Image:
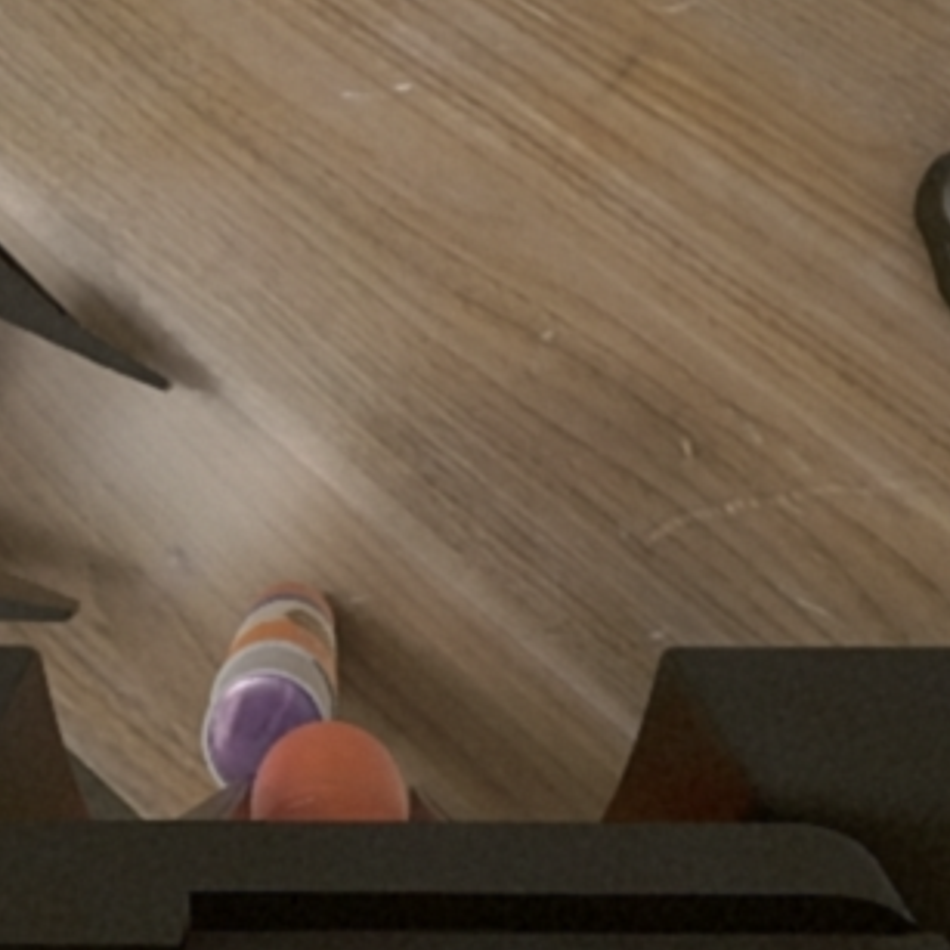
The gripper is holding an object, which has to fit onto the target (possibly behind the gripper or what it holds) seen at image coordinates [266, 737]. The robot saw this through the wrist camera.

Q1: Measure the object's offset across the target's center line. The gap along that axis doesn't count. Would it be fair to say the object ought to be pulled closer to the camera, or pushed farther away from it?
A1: pulled

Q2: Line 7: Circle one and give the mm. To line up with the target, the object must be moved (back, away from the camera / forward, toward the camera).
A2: Forward, toward the camera, 6 mm

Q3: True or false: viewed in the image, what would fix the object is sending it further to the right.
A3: False

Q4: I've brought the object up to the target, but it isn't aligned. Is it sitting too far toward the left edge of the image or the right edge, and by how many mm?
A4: The right edge, 13 mm
